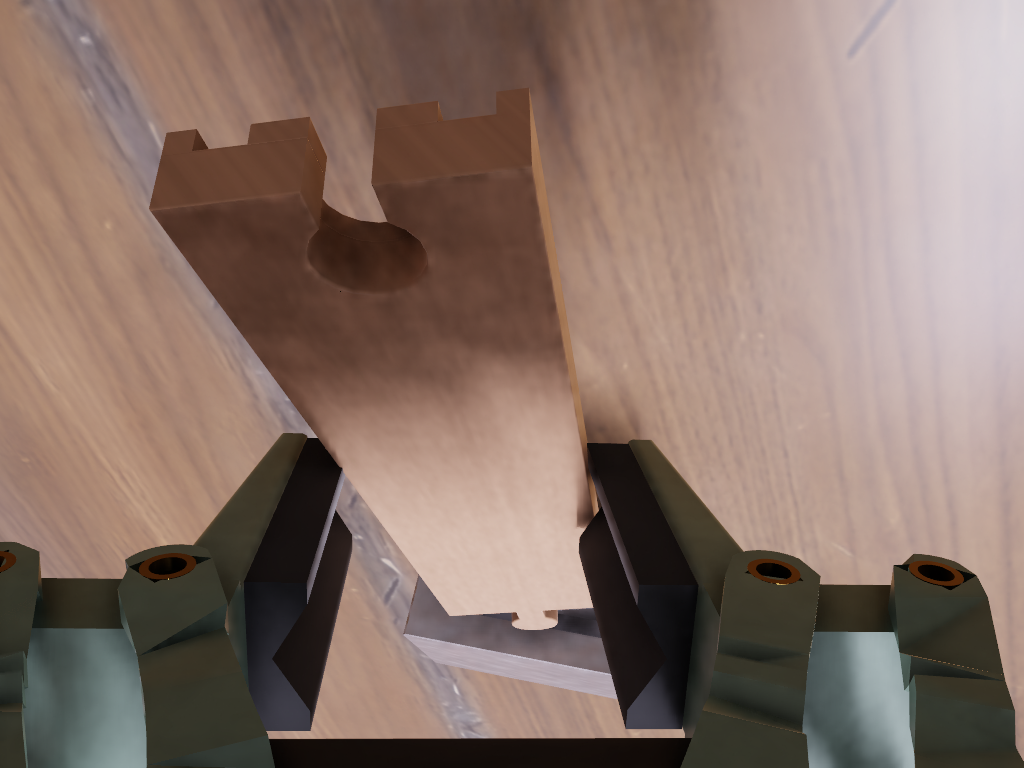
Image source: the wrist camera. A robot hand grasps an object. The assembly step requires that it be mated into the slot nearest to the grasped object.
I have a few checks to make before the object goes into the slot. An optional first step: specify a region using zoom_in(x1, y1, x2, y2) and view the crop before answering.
zoom_in(390, 398, 760, 768)
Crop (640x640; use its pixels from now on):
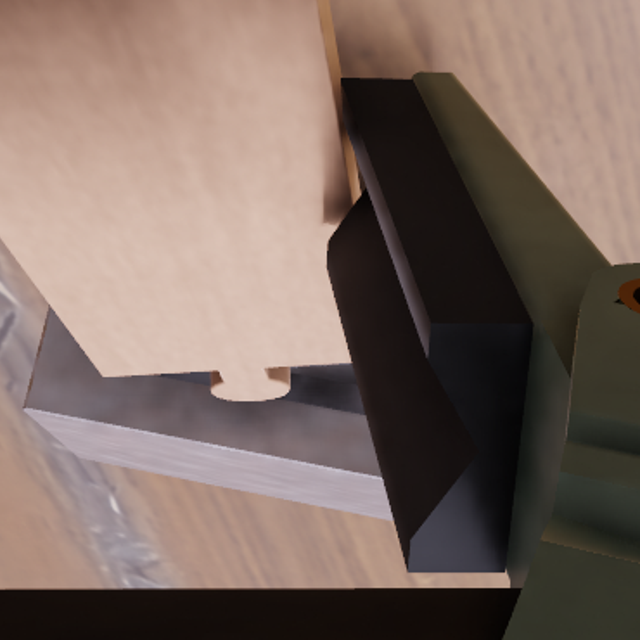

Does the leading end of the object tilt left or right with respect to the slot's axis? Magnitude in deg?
right, 1°

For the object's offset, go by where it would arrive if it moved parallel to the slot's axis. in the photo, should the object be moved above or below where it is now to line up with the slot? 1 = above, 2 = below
1

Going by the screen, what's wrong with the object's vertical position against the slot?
It's low

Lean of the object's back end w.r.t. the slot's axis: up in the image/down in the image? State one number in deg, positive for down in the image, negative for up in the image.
-3

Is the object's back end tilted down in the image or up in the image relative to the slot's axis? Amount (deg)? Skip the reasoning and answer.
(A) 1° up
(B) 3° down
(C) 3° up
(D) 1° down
C

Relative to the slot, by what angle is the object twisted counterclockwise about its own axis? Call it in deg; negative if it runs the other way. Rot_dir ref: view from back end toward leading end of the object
13

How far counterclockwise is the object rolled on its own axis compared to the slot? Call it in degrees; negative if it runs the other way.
13
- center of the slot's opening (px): (249, 353)
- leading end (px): (254, 365)
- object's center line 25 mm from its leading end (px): (231, 313)
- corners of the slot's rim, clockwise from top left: (133, 294), (384, 339), (371, 416), (116, 368)
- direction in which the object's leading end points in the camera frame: [0.14, 0.49, 0.86]
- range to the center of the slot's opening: 25.0 cm
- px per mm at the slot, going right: 6.5

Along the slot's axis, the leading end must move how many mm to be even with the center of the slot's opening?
Can't tell exactly when looking along the axis: probably 0 to 24 mm. A side view would help.
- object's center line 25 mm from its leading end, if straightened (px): (235, 324)
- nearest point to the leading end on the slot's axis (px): (244, 343)
